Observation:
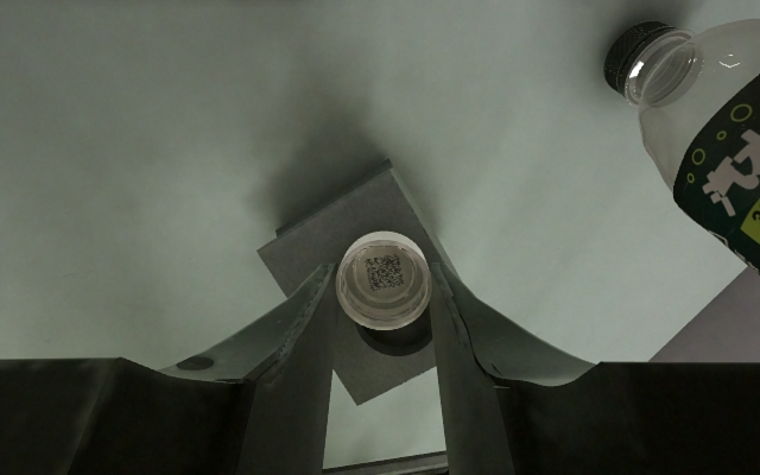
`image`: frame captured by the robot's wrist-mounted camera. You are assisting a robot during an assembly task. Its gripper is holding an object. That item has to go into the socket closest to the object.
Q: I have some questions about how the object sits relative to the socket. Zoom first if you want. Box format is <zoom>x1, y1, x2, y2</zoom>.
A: <zoom>240, 50, 570, 380</zoom>
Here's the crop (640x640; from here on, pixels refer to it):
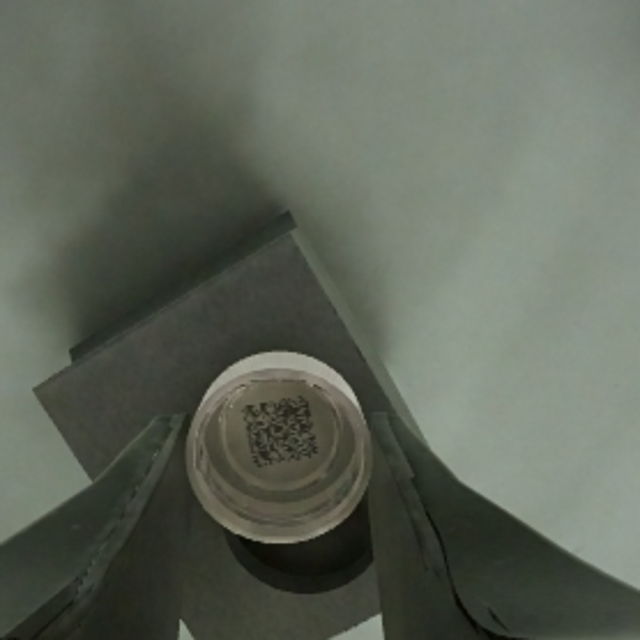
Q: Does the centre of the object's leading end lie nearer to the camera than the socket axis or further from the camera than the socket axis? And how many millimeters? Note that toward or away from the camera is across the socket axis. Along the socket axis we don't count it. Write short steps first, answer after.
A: Leading end at (280, 429), socket at (303, 516)
Gap along the axis ≈ 18.9 mm
Pushed straight in, it lands at (287, 403)
Its miss has a component of 107.8 px nearer to the camera
Scale that way ≈ 4.79 px/mm
Offset = 107.8 / 4.79 = 22.5 mm
=> 22.5 mm nearer
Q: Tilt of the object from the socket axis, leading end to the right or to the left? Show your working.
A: Leading end at (280, 429)
10 mm back along its center line: (279, 449)
If it were straight, that would be at (275, 445)
The difference has a component of 4.1 px to the right
At about 6.05 px/mm, that's 4.1 / 6.05 = 0.7 mm
Its tail end leans asin(0.7 / 10) = 4° that way, so its leading end points to the left
=> Left
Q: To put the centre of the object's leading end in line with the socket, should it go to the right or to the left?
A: Right
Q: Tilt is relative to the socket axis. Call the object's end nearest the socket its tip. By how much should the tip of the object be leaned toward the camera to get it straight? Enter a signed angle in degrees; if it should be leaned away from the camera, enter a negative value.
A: -3°
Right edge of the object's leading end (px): (361, 442)
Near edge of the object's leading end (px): (294, 350)
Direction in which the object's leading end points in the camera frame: [0.03, -0.26, 0.96]
